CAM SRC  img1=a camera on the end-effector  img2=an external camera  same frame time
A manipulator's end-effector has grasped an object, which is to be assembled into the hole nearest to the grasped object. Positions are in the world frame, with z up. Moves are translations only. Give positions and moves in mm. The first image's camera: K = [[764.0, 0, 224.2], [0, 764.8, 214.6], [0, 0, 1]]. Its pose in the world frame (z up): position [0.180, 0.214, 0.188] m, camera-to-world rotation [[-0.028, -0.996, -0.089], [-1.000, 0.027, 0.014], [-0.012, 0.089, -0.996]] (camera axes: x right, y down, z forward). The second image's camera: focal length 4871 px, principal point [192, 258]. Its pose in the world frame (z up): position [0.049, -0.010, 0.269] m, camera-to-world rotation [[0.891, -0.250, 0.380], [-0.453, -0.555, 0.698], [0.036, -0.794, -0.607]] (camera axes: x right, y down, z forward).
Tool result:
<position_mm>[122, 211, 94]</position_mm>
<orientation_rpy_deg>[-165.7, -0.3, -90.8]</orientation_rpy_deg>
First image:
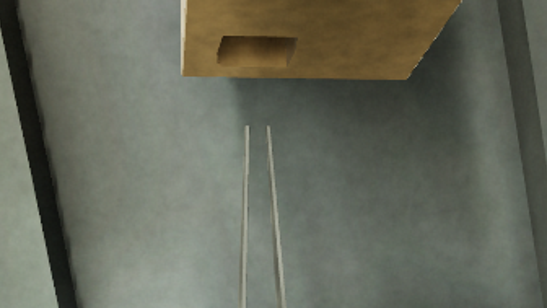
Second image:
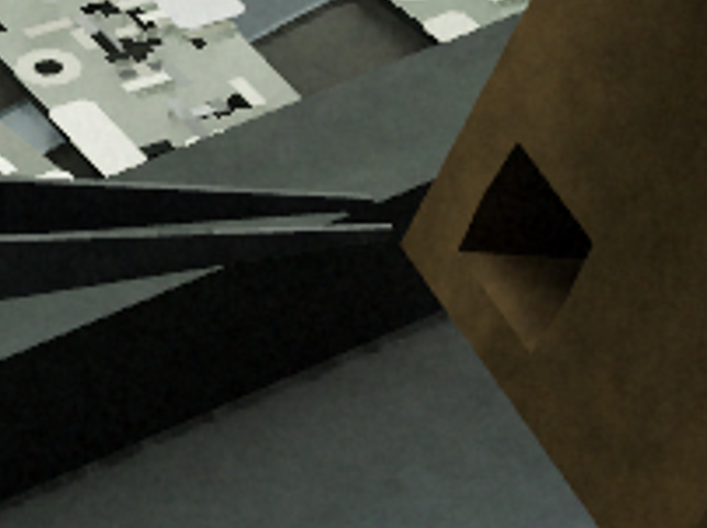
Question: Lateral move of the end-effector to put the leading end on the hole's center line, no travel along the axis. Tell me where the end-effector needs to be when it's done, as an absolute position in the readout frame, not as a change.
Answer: [121, 211, 93]

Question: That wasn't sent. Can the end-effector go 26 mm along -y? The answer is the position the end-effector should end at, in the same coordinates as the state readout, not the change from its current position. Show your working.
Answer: Now at [122, 211, 94]
Move by [0, -26, 0]
x: 122 + 0 = 122
y: 211 - 26 = 185
z: 94 + 0 = 94
Final answer: [122, 185, 94]
